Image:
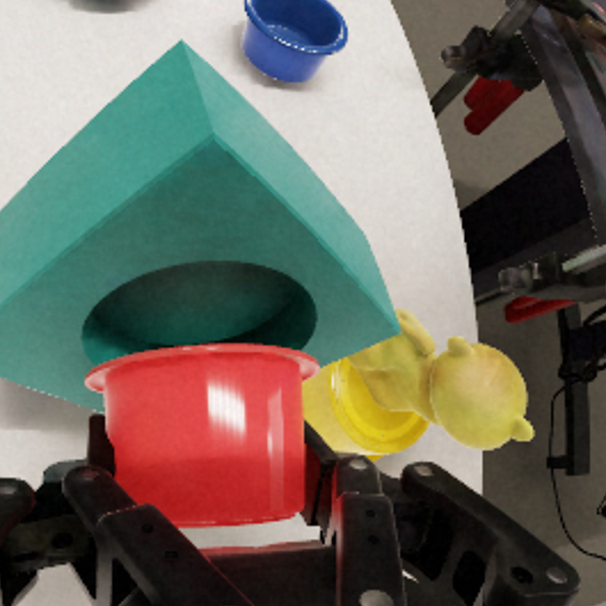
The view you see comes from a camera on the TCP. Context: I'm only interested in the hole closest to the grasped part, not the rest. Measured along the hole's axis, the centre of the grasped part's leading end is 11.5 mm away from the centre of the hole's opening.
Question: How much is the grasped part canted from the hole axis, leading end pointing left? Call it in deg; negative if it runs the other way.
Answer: -3

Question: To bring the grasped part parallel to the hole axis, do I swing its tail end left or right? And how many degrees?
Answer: 3° right

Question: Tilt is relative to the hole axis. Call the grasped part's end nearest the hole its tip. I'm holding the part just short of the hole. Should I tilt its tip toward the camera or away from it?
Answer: Away from the camera.

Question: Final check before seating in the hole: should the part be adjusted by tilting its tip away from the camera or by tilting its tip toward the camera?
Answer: It should be adjusted by tilting its tip 16° away from the camera.

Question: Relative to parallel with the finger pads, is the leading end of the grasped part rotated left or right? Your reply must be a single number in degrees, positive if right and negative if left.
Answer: 0
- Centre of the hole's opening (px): (200, 338)
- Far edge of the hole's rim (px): (206, 389)
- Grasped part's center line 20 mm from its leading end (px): (205, 438)
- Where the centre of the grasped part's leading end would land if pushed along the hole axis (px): (198, 338)
